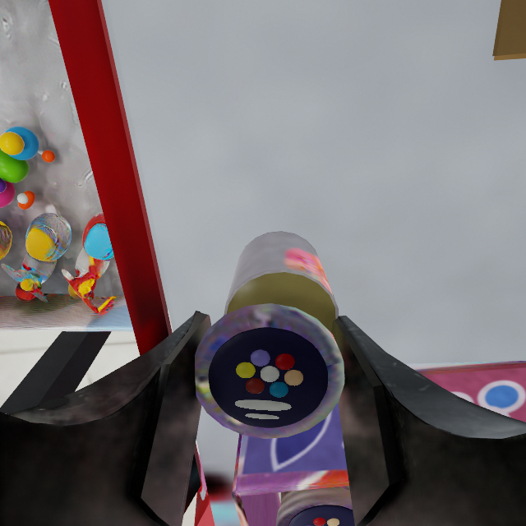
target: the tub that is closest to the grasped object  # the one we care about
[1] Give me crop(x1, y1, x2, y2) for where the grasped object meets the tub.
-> crop(150, 250, 370, 470)
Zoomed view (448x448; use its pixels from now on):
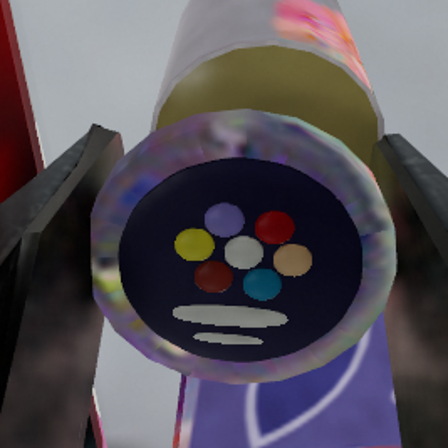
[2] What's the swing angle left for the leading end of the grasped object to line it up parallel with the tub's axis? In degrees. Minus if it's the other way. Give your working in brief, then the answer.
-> Leading end at (240, 243)
10 mm back along its center line: (240, 284)
If it were straight, that would be at (240, 288)
The difference has a component of 0.0 px left
At about 6.79 px/mm, that's 0.0 / 6.79 = 0.0 mm
Its rear end leans asin(0.0 / 10) = 0° that way
So: 0
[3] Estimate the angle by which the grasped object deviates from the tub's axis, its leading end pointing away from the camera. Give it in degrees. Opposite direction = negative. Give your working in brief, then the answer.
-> If it were straight, the grasped object would be seen about 40° from end-on
It's seen about 36° from end-on
Its rear end leans 40 - 36 = 4° toward the camera, so its leading end points away from the camera
So: 4
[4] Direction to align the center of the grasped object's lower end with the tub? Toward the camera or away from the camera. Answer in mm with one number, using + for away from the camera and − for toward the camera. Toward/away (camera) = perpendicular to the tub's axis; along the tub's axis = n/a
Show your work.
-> Leading end at (240, 243), tub at (266, 146)
Gap along the axis ≈ 25.0 mm
Pushed straight on, it lands at (241, 154)
Its miss has a component of 8.1 px away from the camera
Scale that way ≈ 4.51 px/mm
Offset = 8.1 / 4.51 = 1.8 mm
So: -1.8
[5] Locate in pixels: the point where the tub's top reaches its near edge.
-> (266, 79)
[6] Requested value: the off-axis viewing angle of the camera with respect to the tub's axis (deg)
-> 34
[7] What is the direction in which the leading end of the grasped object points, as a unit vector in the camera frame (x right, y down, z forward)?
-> [0.02, -0.36, 0.93]
